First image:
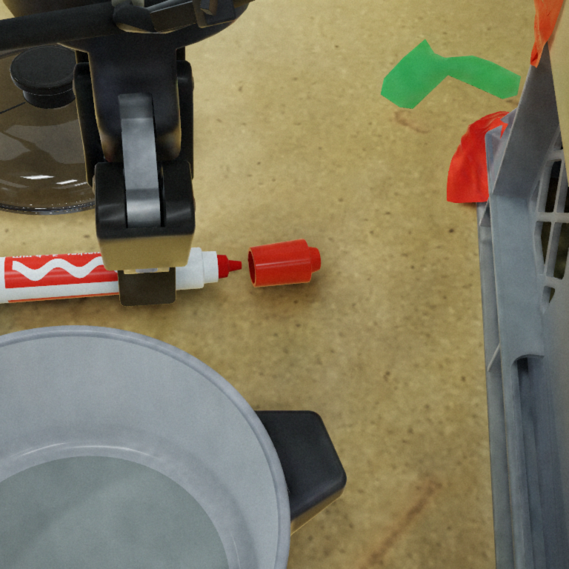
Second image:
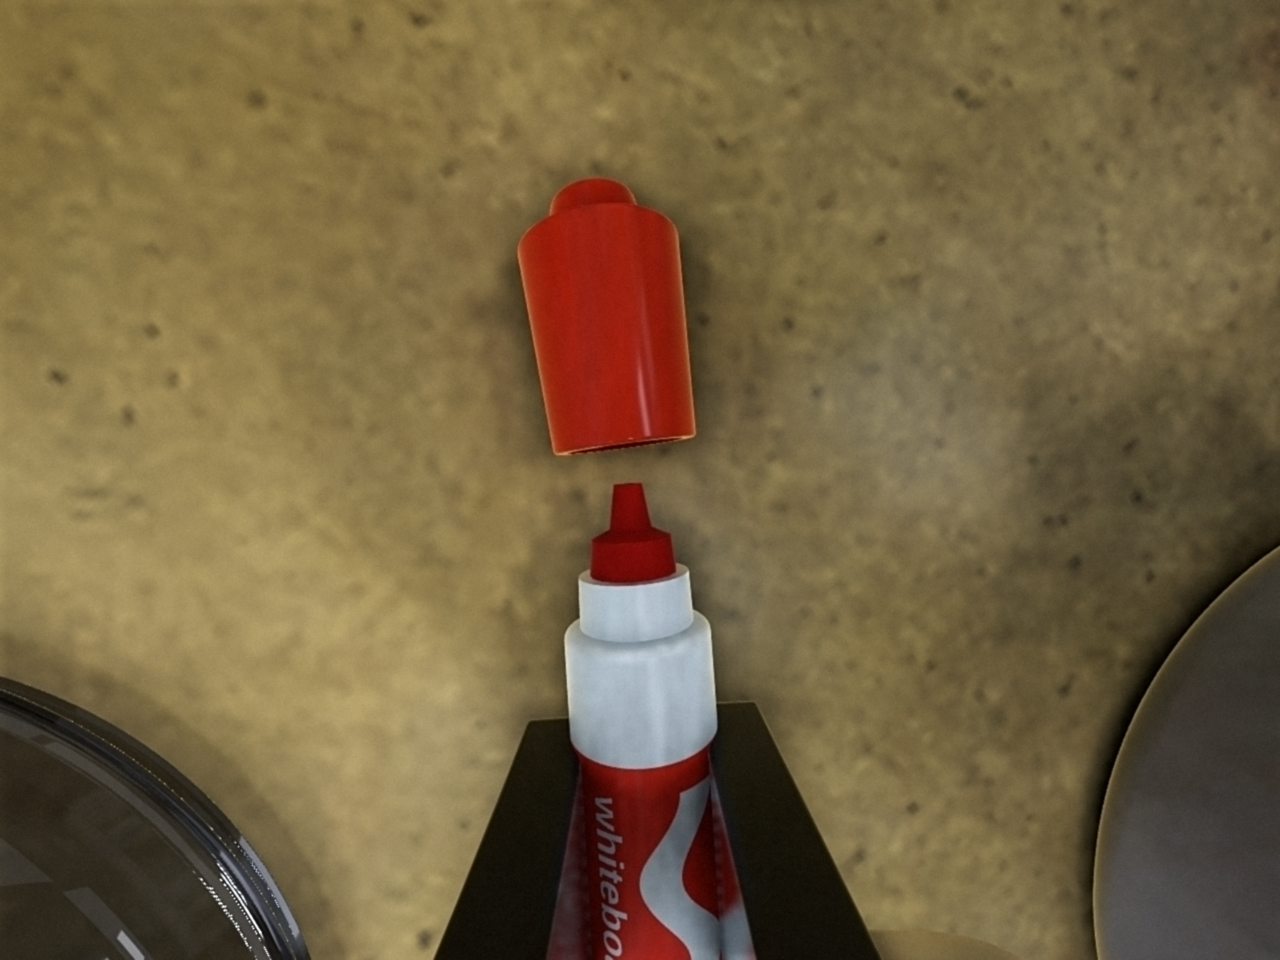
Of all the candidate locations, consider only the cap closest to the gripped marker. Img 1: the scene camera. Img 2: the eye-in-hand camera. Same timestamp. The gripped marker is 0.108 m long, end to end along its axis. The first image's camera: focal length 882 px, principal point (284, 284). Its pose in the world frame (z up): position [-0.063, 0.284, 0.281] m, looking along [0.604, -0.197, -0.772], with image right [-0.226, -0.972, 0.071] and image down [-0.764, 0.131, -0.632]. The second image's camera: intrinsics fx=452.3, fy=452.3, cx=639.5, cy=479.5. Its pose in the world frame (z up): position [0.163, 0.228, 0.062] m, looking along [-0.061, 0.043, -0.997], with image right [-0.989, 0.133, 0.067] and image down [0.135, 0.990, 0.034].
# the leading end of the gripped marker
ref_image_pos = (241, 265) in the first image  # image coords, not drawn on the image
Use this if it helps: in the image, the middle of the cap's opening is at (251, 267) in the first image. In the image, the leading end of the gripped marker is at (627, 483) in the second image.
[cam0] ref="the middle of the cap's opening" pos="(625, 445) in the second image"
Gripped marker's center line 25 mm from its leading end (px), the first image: (178, 269)
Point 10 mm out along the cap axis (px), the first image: (227, 270)
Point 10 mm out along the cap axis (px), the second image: (636, 530)
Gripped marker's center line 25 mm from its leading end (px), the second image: (642, 703)
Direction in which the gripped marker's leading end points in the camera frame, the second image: [-0.07, -1.00, -0.02]
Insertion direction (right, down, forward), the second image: [-0.13, -0.99, -0.04]
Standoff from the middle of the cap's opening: 4.3 mm
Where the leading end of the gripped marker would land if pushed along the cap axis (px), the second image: (622, 445)
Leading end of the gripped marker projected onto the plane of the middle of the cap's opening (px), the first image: (251, 263)
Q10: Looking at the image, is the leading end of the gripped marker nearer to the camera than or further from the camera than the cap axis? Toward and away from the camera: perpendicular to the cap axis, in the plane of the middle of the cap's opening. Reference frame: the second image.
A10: Nearer
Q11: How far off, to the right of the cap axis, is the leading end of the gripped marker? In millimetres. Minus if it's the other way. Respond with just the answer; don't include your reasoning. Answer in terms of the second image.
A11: -0.3
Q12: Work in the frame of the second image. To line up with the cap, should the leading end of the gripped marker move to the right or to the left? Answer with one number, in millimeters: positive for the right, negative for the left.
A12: 0.3
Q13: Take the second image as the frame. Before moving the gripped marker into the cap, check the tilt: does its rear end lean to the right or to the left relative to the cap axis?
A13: Left
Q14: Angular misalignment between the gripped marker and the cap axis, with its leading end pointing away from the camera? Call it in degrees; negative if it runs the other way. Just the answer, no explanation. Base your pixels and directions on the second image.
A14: 1
